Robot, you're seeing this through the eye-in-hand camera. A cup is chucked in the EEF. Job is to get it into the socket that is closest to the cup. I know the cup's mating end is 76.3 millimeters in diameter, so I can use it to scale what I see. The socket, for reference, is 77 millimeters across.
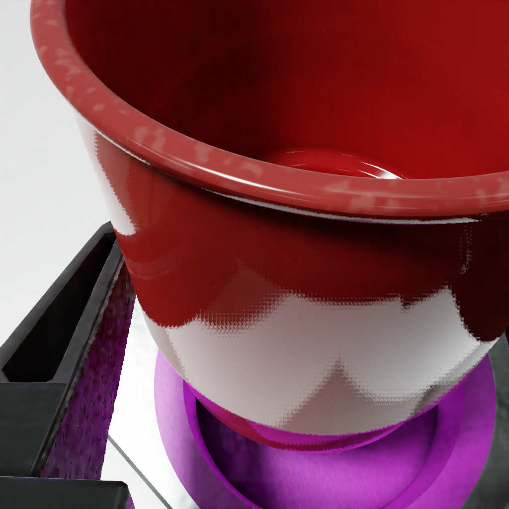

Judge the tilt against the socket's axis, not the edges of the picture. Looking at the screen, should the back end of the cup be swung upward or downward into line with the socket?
downward
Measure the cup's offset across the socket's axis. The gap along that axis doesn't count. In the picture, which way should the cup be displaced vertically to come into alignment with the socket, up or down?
Down
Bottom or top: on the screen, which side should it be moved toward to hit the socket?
bottom
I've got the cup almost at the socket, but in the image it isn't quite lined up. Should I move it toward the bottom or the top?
bottom
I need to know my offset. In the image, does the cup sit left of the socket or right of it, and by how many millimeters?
Left of it, 4.9 mm
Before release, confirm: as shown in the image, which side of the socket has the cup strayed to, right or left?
Left
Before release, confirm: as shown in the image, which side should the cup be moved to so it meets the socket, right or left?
Right
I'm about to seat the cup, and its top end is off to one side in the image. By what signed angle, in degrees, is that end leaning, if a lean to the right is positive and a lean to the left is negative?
2°
